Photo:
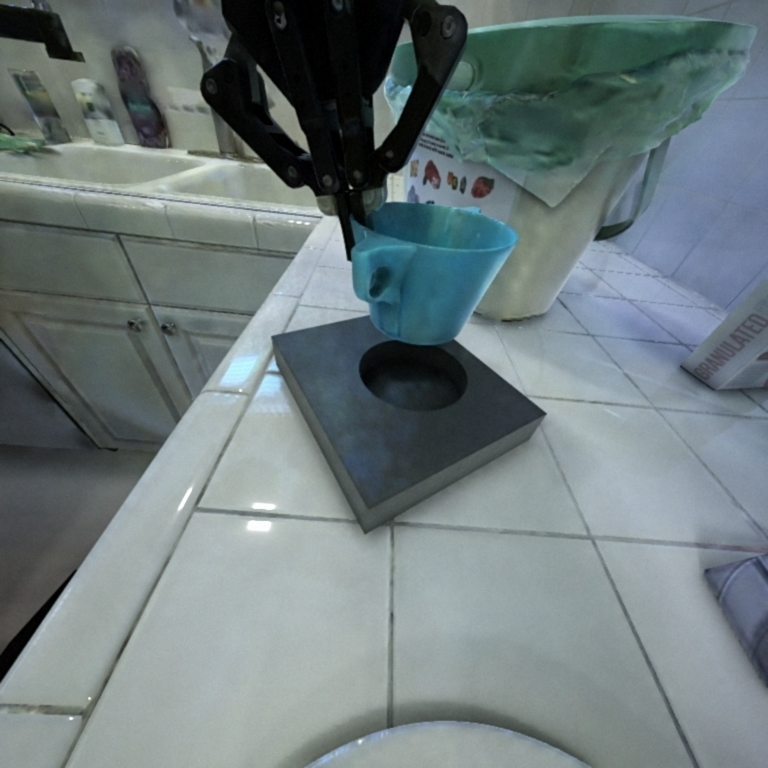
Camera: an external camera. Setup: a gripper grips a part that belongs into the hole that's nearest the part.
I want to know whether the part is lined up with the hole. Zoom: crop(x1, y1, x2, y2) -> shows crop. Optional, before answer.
crop(260, 180, 550, 470)
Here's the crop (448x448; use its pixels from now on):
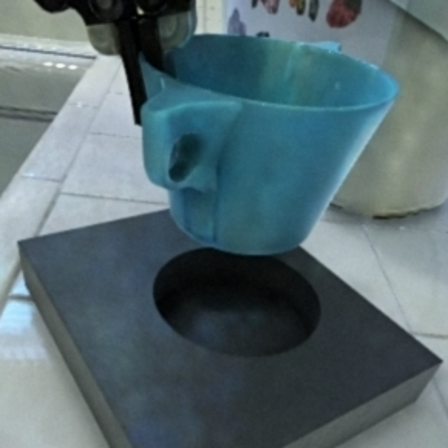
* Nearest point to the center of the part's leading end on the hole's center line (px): (245, 252)
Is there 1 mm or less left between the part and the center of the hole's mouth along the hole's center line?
No
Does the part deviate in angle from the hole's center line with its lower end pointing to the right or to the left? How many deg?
0.0°
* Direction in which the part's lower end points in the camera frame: [-0.10, 0.74, 0.67]
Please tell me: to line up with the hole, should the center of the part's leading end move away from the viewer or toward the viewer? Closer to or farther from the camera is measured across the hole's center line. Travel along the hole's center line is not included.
Toward
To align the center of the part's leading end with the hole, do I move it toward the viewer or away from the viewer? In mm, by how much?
Toward, 29.2 mm
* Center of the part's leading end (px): (240, 216)
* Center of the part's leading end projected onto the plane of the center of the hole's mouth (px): (232, 256)
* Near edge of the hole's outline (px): (225, 354)
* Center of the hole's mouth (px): (236, 294)
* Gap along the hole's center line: 23.4 mm
